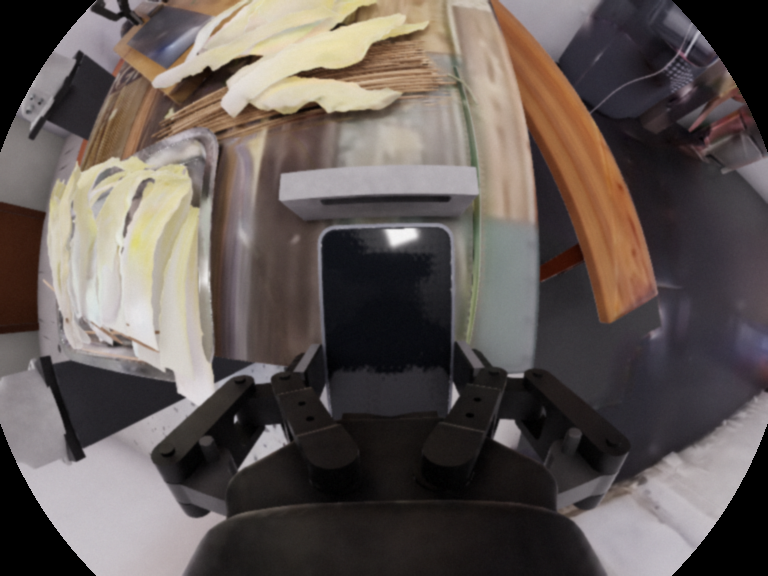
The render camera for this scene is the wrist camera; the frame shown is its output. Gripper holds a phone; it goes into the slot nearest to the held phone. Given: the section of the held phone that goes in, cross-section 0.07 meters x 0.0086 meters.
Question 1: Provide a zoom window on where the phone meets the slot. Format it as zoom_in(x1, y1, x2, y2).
zoom_in(190, 110, 560, 480)
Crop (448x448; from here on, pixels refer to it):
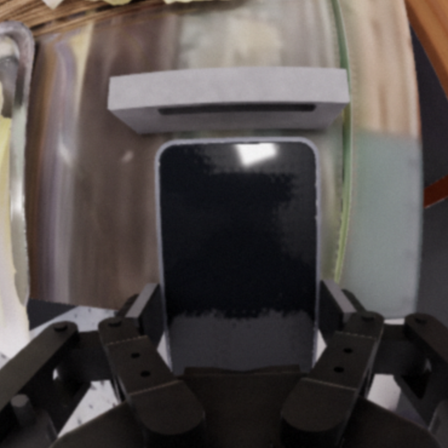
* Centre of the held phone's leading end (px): (237, 138)
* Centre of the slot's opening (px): (236, 108)
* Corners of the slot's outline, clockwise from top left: (156, 108), (317, 104), (313, 111), (161, 115)
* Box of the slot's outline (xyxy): [156, 104, 317, 115]
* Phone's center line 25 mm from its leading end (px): (238, 196)
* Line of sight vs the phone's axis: 81 degrees
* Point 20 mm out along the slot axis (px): (237, 151)
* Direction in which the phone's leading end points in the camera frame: [-0.02, -1.00, -0.07]
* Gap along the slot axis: 16 mm
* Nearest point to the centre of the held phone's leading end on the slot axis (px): (237, 141)
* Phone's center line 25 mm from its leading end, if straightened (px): (238, 196)
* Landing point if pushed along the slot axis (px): (236, 103)

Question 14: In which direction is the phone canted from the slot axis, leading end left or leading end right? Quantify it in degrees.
0 degrees

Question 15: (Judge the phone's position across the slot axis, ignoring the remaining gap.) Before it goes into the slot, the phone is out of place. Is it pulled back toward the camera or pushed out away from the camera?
Pulled back

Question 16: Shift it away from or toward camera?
Away

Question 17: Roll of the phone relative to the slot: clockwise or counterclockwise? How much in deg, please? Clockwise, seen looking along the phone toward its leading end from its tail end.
Clockwise, 2 degrees

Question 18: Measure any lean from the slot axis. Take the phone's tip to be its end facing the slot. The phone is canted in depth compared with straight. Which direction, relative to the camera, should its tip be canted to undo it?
Away from the camera

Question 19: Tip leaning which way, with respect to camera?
Toward the camera.
